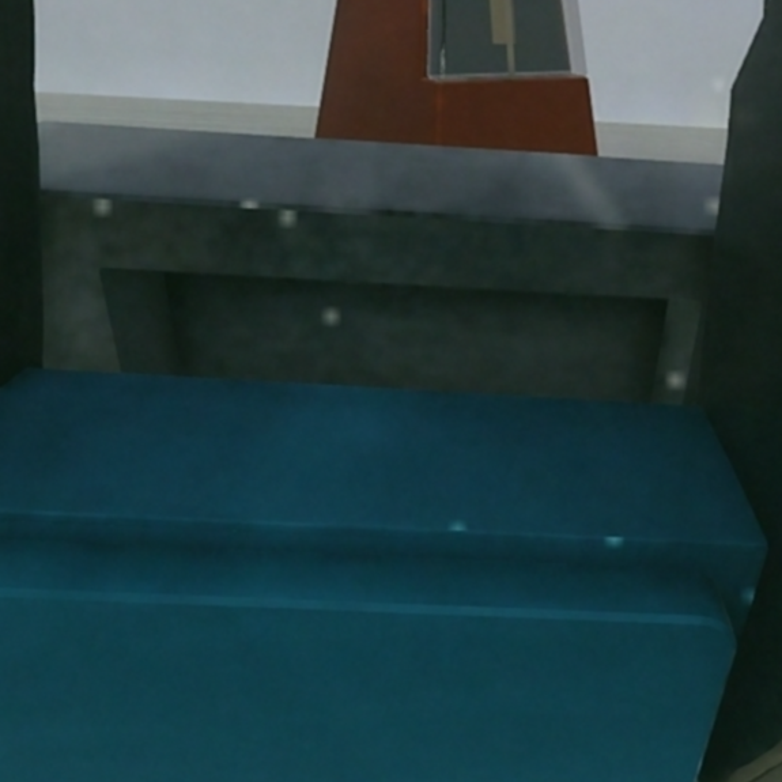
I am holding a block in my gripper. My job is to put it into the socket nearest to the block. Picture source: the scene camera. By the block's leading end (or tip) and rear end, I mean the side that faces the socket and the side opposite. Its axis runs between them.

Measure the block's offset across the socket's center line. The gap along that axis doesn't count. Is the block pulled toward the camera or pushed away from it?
pushed

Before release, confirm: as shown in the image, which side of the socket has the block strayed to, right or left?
Left

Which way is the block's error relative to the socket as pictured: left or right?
Left
